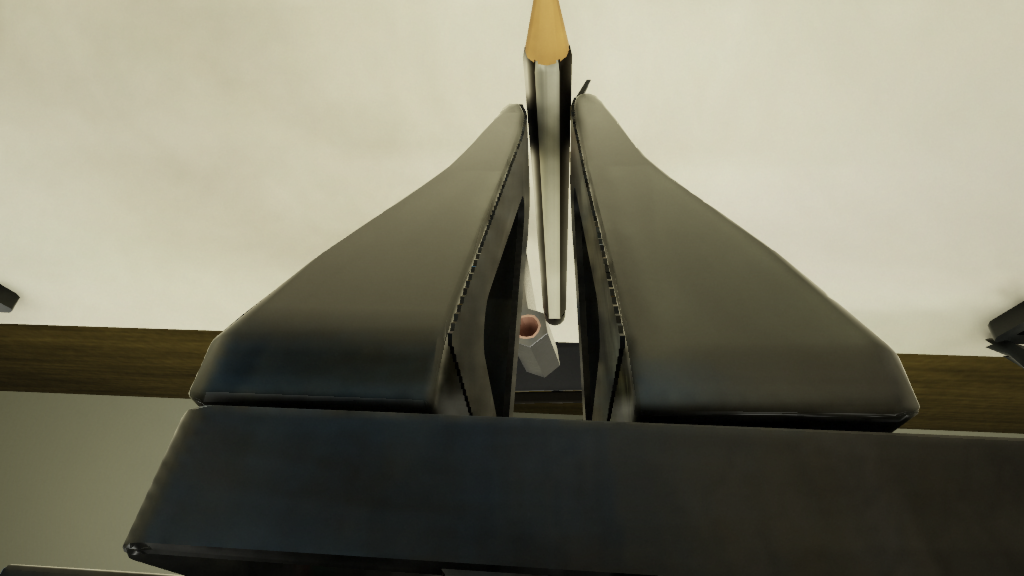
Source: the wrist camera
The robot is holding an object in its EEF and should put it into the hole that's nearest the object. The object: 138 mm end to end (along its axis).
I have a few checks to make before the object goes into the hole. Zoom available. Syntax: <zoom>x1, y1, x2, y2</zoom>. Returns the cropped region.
<zoom>490, 240, 610, 360</zoom>
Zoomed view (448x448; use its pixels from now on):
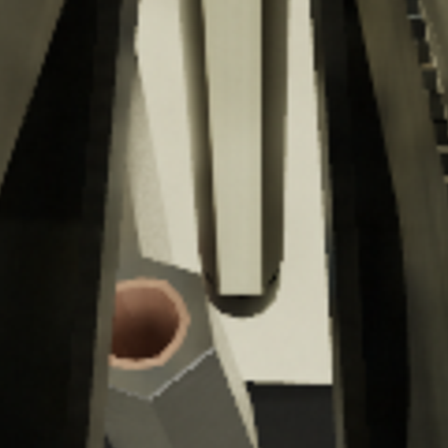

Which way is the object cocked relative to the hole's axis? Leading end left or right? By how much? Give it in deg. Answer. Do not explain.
5° left

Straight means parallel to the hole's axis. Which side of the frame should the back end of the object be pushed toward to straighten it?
Left

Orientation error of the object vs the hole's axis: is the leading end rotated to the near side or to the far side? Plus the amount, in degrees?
8° to the far side

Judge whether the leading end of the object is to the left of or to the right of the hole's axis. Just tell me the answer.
right

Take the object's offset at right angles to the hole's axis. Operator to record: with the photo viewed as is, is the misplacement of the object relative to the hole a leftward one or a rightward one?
Rightward
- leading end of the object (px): (241, 286)
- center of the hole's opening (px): (138, 323)
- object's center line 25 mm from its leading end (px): (238, 184)
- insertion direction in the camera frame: [0.22, 0.49, 0.85]
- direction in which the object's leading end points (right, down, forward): [0.08, 0.40, 0.91]
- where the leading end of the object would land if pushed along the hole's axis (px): (244, 295)
